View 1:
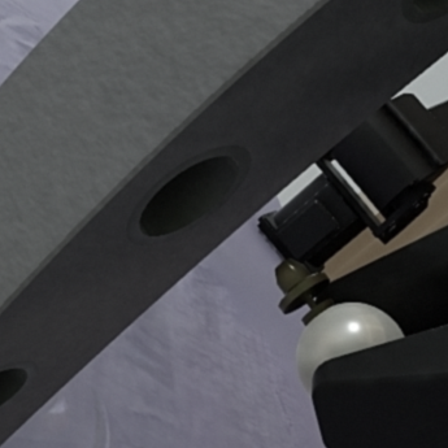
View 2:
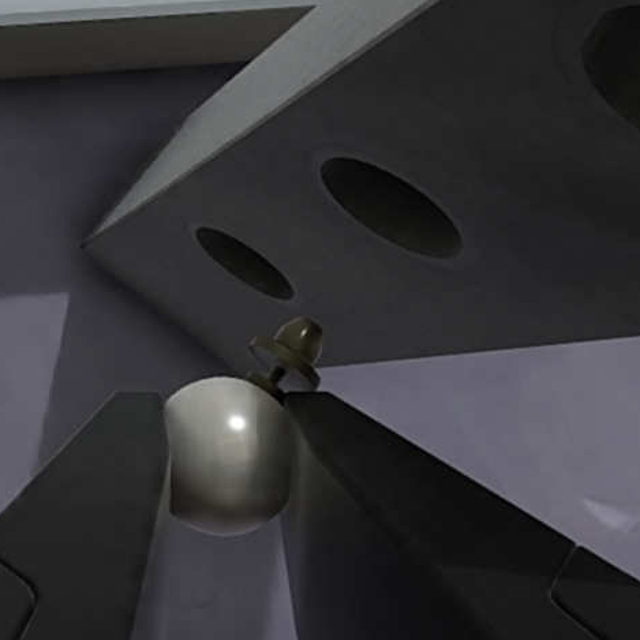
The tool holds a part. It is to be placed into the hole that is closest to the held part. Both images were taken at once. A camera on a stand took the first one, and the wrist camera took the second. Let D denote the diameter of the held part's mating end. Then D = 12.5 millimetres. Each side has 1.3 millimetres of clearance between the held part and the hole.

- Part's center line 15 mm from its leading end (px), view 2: (216,465)

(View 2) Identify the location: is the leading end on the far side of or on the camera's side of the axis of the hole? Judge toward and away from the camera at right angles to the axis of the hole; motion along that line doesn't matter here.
Camera's side

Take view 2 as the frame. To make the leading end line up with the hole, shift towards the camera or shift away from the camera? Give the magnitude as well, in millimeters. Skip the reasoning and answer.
5 mm away
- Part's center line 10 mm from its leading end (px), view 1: (332,331)
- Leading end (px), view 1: (282,263)
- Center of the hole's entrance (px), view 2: (389,208)
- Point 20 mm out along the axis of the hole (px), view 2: (274,381)
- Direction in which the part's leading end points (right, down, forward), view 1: [-0.56, -0.80, 0.19]
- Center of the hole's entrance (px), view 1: (190,197)
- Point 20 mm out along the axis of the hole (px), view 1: (282,322)

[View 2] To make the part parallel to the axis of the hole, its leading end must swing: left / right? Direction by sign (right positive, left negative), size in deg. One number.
-1
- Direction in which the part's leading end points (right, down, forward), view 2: [0.59, -0.76, 0.28]
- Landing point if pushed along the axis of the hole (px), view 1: (212,171)
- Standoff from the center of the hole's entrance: 15 mm
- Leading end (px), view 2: (313,323)
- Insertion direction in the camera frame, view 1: [-0.57, -0.80, 0.18]
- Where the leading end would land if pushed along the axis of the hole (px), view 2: (400,192)

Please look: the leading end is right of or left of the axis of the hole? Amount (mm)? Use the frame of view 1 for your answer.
4 mm right

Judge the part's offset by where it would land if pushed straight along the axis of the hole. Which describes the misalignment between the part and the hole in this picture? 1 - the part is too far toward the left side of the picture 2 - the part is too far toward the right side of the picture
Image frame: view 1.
2
